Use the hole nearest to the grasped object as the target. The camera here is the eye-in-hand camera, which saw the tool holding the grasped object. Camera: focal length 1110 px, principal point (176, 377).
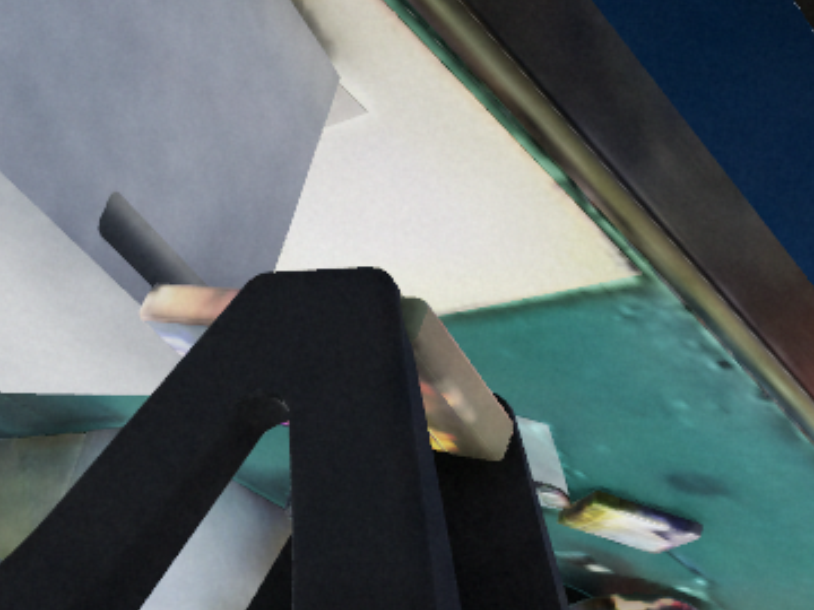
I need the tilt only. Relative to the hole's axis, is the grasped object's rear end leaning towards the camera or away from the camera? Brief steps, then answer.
If it were straight, the grasped object would be seen about 52° from end-on
It's seen about 49° from end-on
Its rear end leans 52 - 49 = 3° towards the camera, so its leading end points away from the camera
Answer: towards
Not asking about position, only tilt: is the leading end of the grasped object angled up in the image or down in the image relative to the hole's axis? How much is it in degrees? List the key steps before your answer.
Leading end at (200, 355)
30 mm back along its center line: (436, 381)
If it were straight, that would be at (445, 352)
The difference has a component of 28.1 px down in the image
At about 10.38 px/mm, that's 28.1 / 10.38 = 2.7 mm
Its rear end leans asin(2.7 / 30) = 5° that way, so its leading end points up in the image
Answer: up, 5°
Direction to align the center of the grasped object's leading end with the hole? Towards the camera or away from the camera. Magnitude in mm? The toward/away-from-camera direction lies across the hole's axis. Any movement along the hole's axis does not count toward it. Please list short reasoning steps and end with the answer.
Leading end at (200, 355), hole at (167, 272)
Gap along the axis ≈ 6.2 mm
Pushed straight in, it lands at (158, 356)
Its miss has a component of 12.9 px towards the camera
Scale that way ≈ 5.43 px/mm
Offset = 12.9 / 5.43 = 2.4 mm
Answer: away, 2.4 mm
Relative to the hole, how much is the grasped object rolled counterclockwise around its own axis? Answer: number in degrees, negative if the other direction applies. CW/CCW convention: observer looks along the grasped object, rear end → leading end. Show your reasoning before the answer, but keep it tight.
Across its leading end, its midline runs from (192, 372) to (208, 338)
Matched to the hole, that would run from (192, 372) to (208, 338)
So it's rolled about 0°
Answer: 0
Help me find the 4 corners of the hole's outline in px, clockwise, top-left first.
(113, 186), (230, 309), (216, 349), (95, 230)
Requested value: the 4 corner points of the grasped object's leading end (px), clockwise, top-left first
(149, 279), (259, 390), (245, 423), (132, 315)
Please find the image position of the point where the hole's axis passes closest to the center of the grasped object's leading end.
(209, 269)
